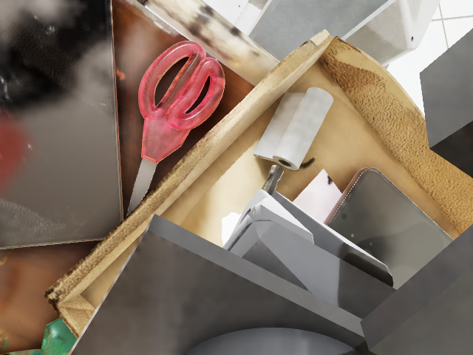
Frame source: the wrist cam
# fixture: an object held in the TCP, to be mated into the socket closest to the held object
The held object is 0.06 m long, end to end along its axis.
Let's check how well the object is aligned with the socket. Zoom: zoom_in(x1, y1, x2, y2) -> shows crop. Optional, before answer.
zoom_in(230, 140, 330, 240)
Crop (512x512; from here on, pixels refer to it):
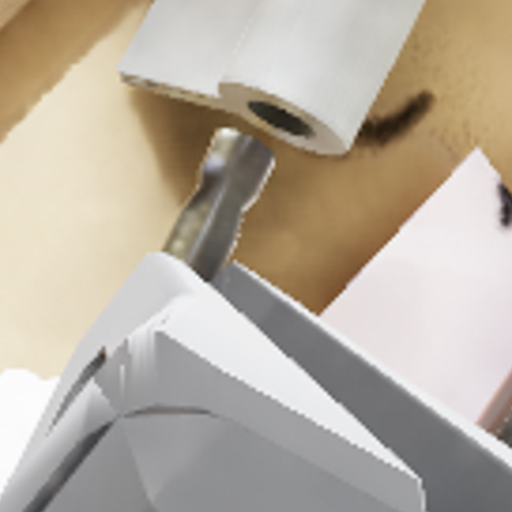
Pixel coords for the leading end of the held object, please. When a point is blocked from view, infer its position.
(249, 139)
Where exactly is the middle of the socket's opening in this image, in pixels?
(280, 119)
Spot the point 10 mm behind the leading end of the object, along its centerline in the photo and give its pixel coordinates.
(206, 225)
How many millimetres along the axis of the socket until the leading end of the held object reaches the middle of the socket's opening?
2.8 mm
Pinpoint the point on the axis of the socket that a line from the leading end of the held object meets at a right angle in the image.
(268, 143)
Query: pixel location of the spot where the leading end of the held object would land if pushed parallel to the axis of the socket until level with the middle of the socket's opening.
(262, 115)
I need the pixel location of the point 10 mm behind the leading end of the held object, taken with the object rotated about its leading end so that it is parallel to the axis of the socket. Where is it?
(204, 224)
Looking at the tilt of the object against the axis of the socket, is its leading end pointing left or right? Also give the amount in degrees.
1° left
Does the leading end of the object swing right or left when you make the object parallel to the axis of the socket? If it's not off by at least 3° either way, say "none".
none
